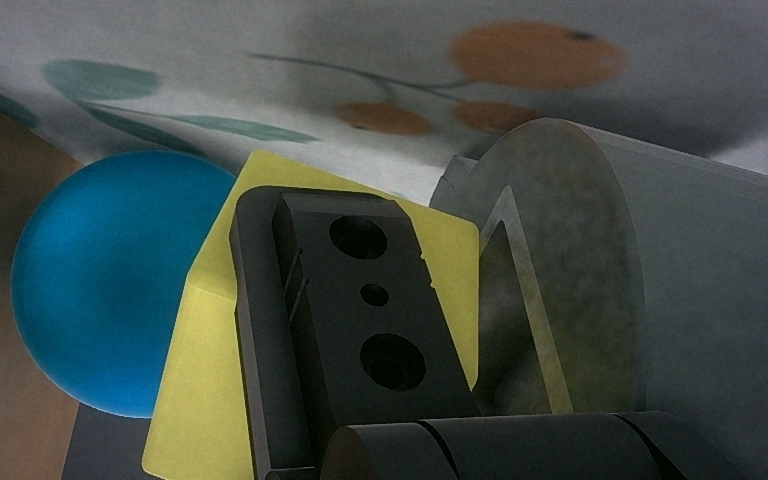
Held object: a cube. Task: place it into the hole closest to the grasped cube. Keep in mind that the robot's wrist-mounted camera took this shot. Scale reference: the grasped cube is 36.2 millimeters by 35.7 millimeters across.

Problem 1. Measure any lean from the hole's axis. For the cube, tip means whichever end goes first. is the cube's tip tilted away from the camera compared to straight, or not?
no
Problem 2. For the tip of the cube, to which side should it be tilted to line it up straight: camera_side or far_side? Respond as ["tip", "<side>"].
["tip", "far_side"]
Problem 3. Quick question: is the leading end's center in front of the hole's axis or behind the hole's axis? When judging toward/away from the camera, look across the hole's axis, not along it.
behind
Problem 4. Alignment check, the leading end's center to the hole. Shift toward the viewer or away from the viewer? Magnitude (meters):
toward, 0.0044 m
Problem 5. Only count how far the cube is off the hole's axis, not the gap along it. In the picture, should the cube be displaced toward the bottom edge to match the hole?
Yes
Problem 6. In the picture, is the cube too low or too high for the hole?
It's too high in the picture.
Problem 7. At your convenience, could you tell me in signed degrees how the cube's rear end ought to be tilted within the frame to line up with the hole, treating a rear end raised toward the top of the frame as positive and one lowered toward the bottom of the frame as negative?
-8°
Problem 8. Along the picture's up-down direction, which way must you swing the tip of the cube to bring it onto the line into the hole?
Upward
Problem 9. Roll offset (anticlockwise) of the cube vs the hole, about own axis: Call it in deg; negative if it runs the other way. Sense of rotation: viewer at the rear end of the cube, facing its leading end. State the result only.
6
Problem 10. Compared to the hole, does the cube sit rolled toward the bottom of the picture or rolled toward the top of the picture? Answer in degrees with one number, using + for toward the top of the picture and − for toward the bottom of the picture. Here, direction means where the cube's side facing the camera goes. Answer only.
6
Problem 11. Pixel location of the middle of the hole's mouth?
(468, 402)
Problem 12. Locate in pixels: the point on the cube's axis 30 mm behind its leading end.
(237, 316)
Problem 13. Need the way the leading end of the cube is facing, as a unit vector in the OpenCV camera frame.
[0.94, 0.33, 0.08]
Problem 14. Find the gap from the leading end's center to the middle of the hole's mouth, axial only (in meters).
0.0041 m
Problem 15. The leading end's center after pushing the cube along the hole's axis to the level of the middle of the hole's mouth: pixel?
(459, 387)
